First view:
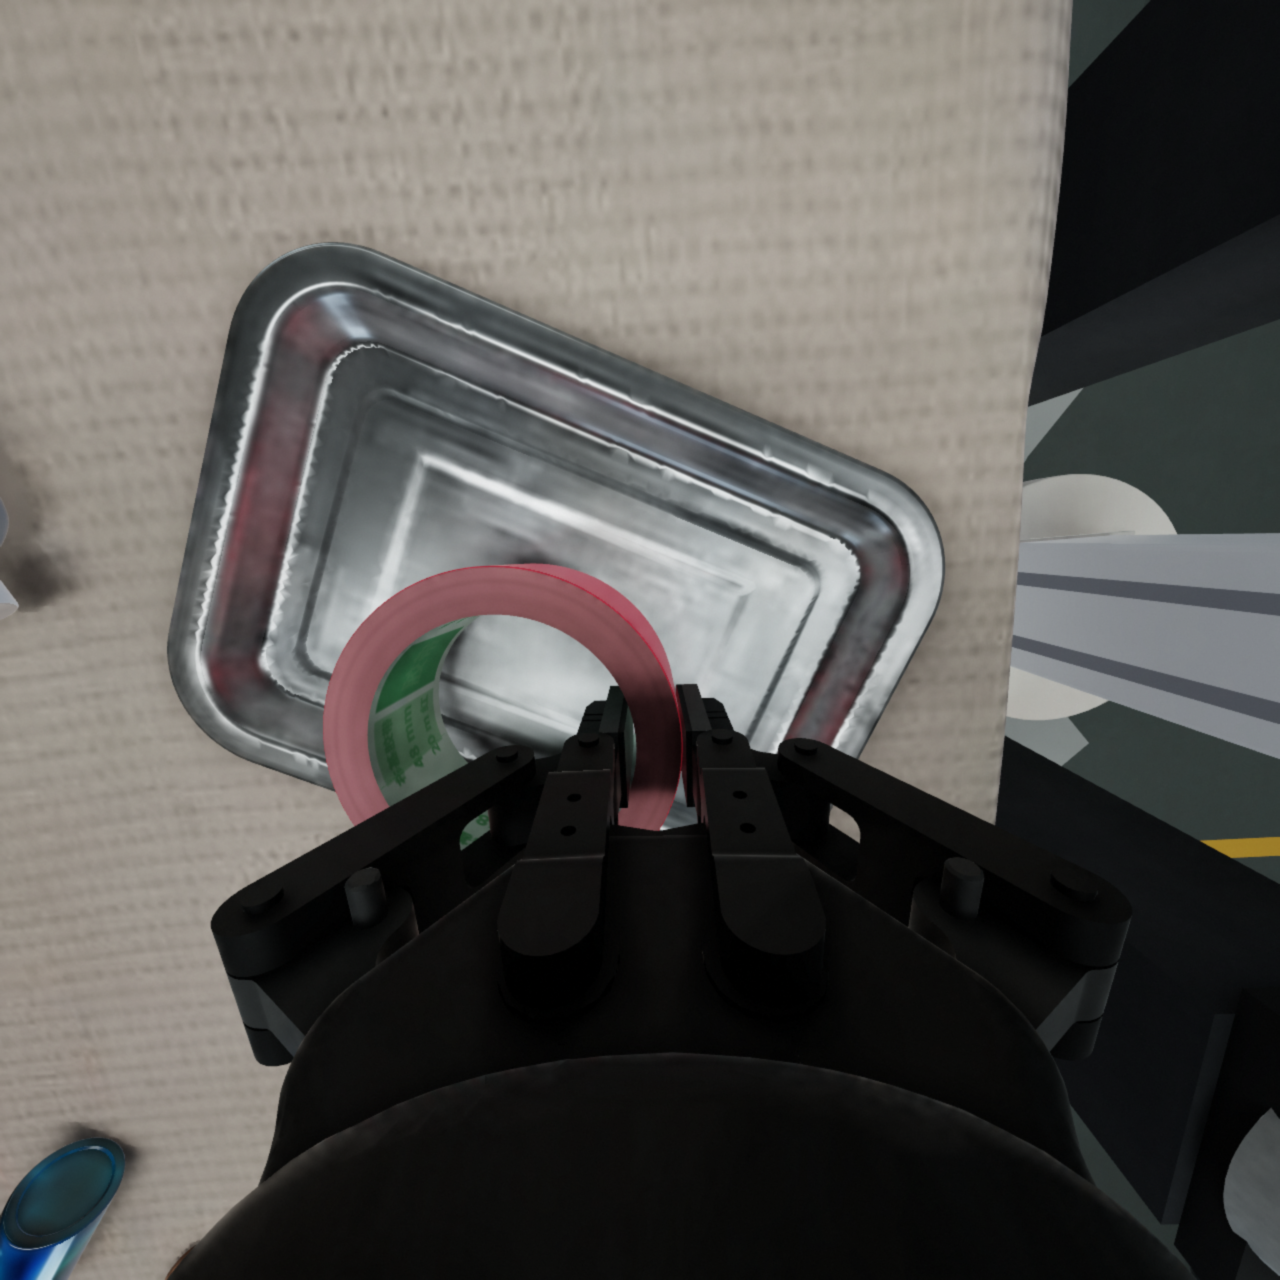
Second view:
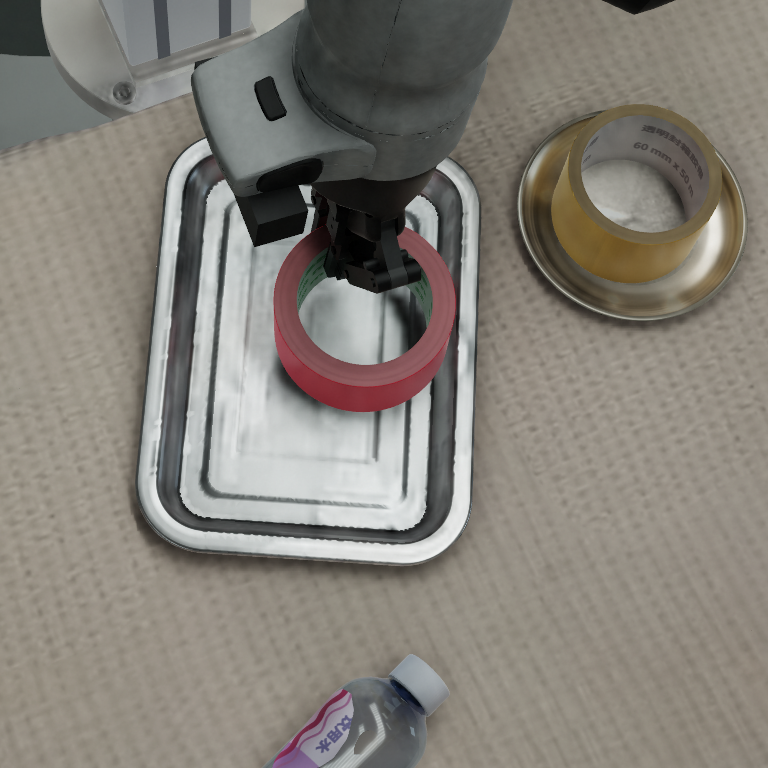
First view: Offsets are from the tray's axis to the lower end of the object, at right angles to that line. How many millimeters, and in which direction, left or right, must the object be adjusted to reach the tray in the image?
3.2 mm, right
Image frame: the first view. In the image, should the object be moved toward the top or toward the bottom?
Top
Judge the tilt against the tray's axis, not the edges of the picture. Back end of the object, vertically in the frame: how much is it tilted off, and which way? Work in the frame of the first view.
2°, up
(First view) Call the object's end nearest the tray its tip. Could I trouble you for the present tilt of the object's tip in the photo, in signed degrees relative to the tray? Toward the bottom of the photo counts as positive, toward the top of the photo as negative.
+2°
